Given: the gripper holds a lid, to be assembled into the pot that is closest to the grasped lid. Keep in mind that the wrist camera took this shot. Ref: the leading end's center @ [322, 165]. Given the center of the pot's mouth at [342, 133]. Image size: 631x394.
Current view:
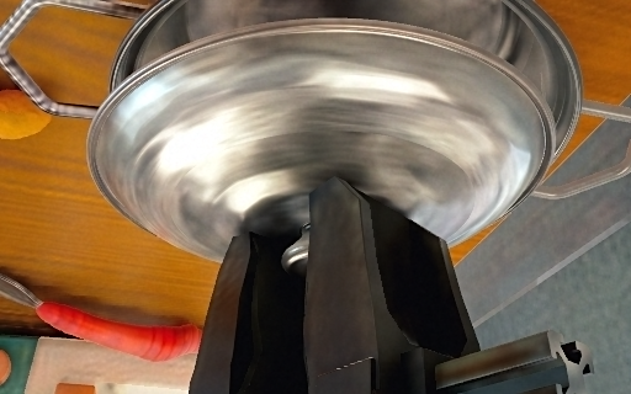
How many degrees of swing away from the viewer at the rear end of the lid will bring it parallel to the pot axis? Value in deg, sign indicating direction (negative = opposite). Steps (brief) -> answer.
Leading end at [322, 165]
10 mm back along its center line: [323, 207]
If it were straight, that would be at [321, 206]
The difference has a component of 1.2 px away from the viewer
At about 2.44 px/mm, that's 1.2 / 2.44 = 0.5 mm
Its rear end leans asin(0.5 / 10) = 3° that way, so its leading end points toward the viewer
Answer: -3
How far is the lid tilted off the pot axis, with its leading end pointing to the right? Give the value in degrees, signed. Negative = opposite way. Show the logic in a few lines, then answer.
Leading end at [322, 165]
10 mm back along its center line: [323, 207]
If it were straight, that would be at [321, 206]
The difference has a component of 2.5 px to the right
At about 4.85 px/mm, that's 2.5 / 4.85 = 0.5 mm
Its rear end leans asin(0.5 / 10) = 3° that way, so its leading end points to the left
Answer: -3
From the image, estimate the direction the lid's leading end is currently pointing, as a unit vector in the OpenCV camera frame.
[-0.02, -0.88, 0.47]
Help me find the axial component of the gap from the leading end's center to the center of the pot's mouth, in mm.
8.6
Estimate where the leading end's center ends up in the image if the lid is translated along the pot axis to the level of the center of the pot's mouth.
[323, 133]
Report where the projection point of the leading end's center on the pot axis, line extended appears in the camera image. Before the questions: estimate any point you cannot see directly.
[341, 166]
